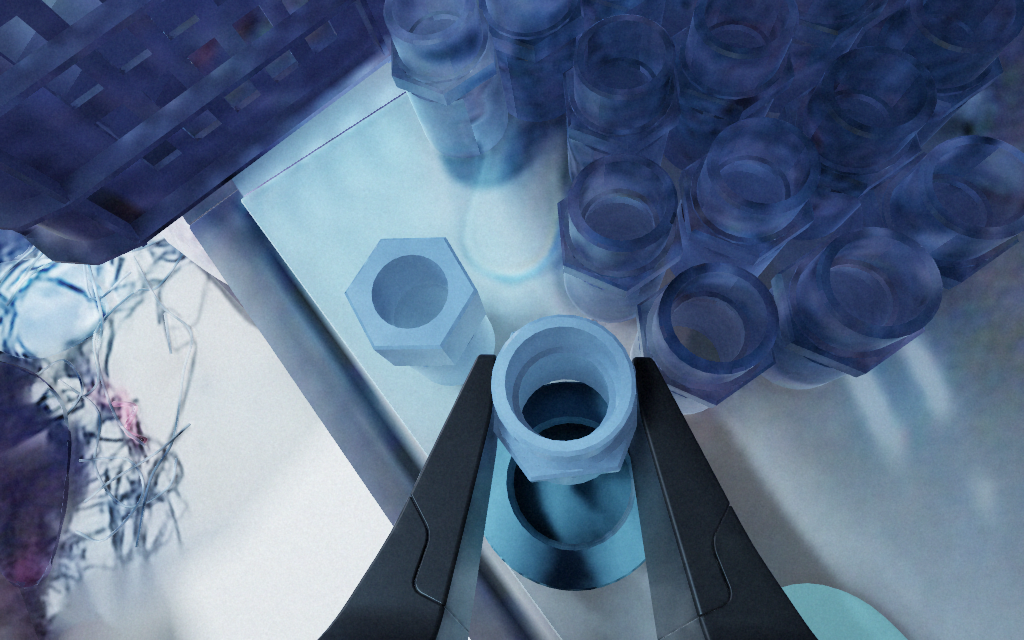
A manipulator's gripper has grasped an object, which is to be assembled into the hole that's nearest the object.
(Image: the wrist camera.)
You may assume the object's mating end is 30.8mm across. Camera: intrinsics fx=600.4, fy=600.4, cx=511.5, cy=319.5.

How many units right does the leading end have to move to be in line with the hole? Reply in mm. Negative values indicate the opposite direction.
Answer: 0.8
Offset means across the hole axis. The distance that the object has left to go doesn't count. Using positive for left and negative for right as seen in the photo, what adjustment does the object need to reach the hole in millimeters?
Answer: -0.8 mm
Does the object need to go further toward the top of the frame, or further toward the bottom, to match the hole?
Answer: Further toward the bottom
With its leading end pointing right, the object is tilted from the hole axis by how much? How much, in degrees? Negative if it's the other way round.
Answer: -1
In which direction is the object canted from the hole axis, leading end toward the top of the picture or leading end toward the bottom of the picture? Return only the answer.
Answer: Down
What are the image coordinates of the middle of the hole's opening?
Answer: (570, 481)
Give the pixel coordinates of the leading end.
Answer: (566, 425)
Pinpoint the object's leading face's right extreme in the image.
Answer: (624, 424)
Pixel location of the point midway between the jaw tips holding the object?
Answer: (553, 366)
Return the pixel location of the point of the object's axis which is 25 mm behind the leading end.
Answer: (564, 409)
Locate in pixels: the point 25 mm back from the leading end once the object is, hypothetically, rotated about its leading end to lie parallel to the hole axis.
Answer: (563, 414)
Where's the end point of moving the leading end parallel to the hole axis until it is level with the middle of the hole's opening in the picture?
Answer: (566, 425)
